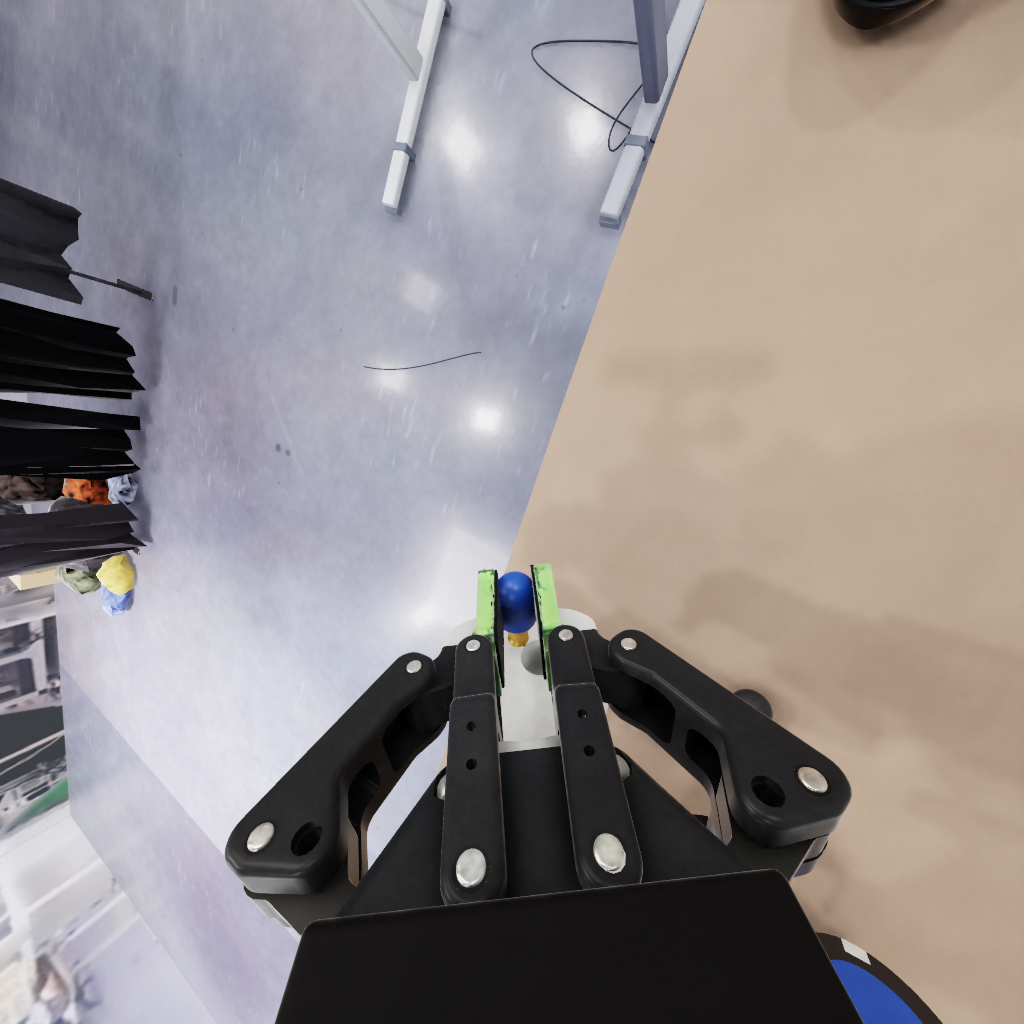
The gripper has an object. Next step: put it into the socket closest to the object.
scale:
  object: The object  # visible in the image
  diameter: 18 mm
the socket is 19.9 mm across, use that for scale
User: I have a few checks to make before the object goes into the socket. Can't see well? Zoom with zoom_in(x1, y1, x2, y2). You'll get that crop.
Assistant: zoom_in(420, 550, 620, 750)
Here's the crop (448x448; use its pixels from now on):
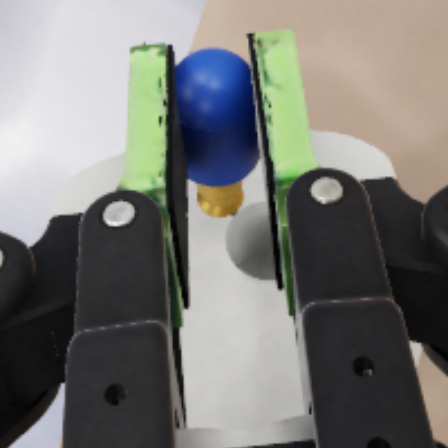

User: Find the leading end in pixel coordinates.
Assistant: [220, 201]

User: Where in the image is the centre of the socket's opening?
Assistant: [268, 239]

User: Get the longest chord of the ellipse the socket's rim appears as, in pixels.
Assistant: 87 px

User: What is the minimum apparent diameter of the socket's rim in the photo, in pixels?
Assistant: 79 px

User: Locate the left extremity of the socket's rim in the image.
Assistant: [225, 239]

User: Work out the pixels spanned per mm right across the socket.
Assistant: 4.3

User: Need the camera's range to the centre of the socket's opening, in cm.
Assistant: 21.1 cm

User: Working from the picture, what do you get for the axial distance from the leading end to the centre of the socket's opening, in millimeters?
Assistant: 19 mm

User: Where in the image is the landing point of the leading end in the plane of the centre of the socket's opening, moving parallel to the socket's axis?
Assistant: [223, 250]

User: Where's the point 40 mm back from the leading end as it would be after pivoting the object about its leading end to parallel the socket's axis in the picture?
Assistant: [213, 77]

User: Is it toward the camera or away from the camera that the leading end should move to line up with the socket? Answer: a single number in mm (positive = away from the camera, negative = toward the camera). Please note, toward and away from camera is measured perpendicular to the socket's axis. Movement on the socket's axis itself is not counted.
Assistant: 3

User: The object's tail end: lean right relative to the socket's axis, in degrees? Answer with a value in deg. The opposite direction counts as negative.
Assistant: -0.5
